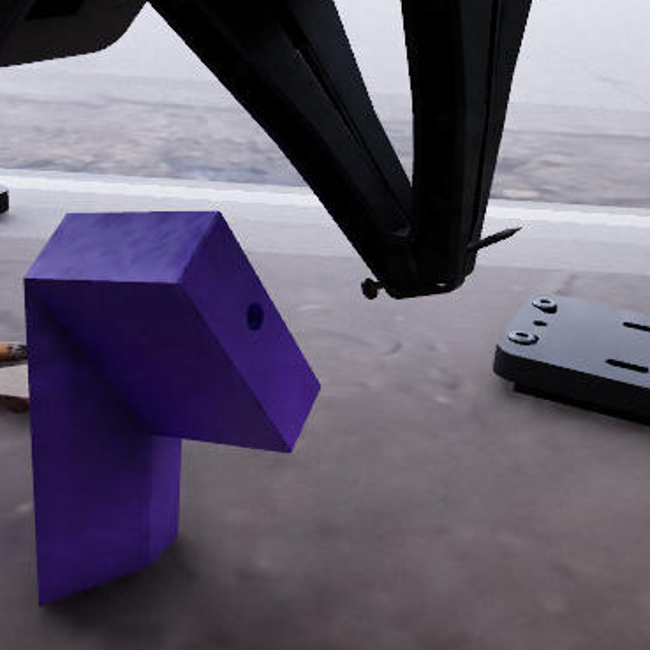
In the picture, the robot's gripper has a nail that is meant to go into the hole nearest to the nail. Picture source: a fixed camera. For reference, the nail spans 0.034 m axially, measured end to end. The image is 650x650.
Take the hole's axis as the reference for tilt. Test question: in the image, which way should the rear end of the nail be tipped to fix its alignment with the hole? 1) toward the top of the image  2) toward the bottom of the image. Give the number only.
2
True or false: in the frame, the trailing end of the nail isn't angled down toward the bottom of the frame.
True
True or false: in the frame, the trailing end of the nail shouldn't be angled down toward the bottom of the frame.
False
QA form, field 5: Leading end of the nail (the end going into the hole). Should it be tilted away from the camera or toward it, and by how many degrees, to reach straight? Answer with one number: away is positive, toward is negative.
-11°
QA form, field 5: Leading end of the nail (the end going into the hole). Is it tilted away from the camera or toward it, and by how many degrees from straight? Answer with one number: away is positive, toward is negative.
11°
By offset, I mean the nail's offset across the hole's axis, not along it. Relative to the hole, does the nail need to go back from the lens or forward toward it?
Forward toward the lens, 4.9 mm.
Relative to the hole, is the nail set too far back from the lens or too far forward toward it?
Too far back from the lens, 4.9 mm.
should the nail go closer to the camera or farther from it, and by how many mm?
closer to the camera, 4.9 mm
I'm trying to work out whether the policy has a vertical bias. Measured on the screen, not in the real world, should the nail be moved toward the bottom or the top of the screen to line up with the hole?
Bottom
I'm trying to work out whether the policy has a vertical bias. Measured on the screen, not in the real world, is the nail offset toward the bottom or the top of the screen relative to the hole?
Top
